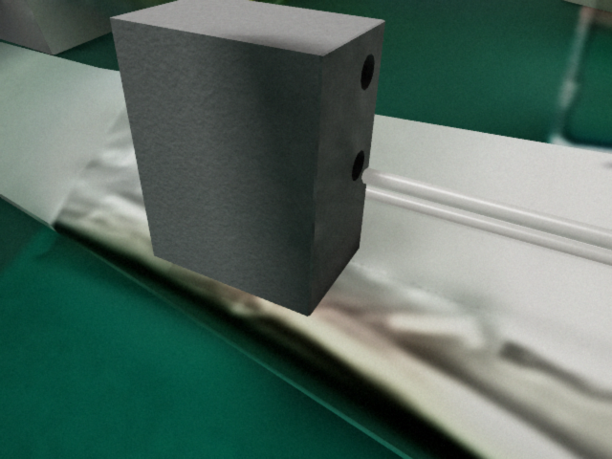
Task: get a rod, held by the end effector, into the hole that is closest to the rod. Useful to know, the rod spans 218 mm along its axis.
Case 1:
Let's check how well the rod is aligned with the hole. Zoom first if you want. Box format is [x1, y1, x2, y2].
[320, 120, 450, 250]
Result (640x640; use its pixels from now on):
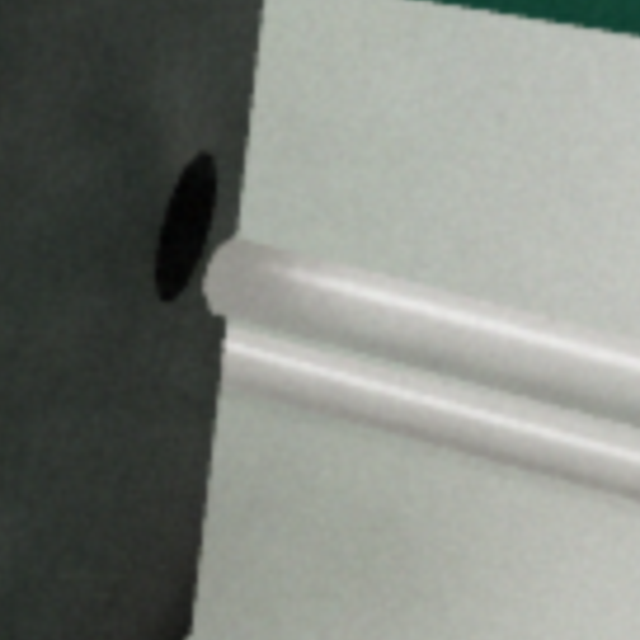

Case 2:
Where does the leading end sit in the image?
[216, 273]

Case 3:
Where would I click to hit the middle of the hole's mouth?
[186, 227]

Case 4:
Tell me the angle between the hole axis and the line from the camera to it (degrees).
72

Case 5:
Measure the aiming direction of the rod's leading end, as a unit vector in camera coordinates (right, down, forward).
[-0.85, -0.29, 0.44]

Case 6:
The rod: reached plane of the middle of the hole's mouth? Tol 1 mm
No

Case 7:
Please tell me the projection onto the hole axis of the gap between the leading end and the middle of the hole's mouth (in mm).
3

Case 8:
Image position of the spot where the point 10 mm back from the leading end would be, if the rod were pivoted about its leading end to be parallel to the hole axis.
[380, 316]

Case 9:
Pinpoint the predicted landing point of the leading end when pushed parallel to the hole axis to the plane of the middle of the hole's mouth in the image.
[165, 259]

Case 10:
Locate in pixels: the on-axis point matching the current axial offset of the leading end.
[237, 240]

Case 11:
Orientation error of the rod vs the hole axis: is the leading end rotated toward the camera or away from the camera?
Away
